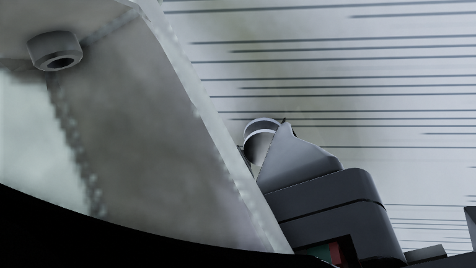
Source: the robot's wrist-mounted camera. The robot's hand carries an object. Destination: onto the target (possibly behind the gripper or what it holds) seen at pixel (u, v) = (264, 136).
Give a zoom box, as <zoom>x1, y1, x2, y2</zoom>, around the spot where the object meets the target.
<zoom>210, 100, 310, 200</zoom>
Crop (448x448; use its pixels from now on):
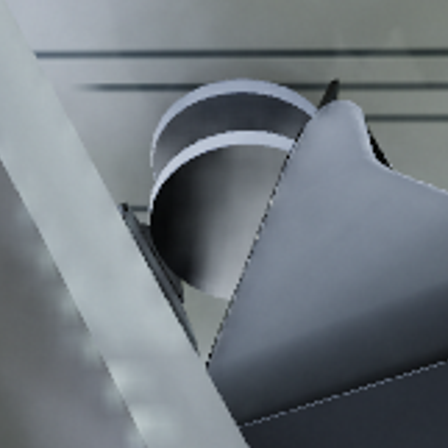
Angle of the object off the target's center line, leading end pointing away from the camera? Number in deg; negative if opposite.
5
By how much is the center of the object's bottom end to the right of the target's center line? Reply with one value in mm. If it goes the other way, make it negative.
0.6
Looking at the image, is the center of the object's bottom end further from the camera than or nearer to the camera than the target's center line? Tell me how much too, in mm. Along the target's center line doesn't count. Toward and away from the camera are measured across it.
nearer, 2.4 mm
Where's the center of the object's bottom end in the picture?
[247, 207]
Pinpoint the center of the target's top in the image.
[243, 165]
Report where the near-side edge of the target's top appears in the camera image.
[244, 90]
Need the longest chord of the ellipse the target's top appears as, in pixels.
185 px
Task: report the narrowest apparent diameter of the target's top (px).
141 px
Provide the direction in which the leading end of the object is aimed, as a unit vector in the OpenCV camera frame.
[0.07, -0.56, 0.83]
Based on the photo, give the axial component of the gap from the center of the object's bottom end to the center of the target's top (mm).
9.7 mm
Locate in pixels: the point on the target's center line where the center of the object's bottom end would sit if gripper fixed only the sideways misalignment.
[241, 224]
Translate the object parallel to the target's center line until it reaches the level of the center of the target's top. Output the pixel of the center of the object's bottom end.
[248, 148]
